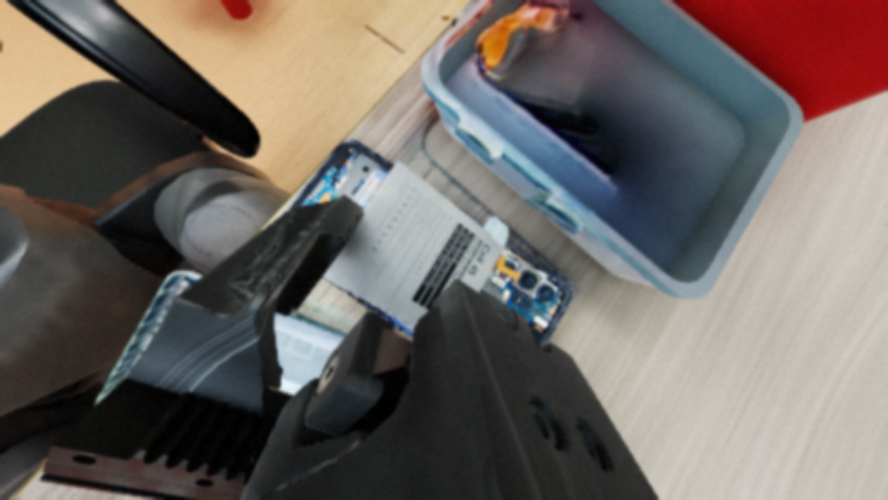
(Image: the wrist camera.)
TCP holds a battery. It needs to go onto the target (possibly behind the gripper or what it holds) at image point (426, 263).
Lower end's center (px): [425, 259]
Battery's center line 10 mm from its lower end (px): [432, 261]
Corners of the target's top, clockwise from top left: [347, 133], [579, 286], [513, 407], [262, 238]
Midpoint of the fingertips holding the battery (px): [424, 255]
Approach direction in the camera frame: [-0.07, 0.14, 0.99]
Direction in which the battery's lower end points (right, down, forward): [-0.39, -0.04, 0.92]

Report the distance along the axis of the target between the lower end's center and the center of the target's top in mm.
Unclear when looking along the axis: probably 13 to 28 mm. A look from the side would settle it.
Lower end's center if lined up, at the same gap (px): [426, 260]
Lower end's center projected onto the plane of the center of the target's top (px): [425, 262]
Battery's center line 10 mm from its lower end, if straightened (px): [425, 257]

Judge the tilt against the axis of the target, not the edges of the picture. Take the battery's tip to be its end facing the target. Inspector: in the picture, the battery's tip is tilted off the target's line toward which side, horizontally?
Left

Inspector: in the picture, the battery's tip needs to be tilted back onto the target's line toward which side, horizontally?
Right
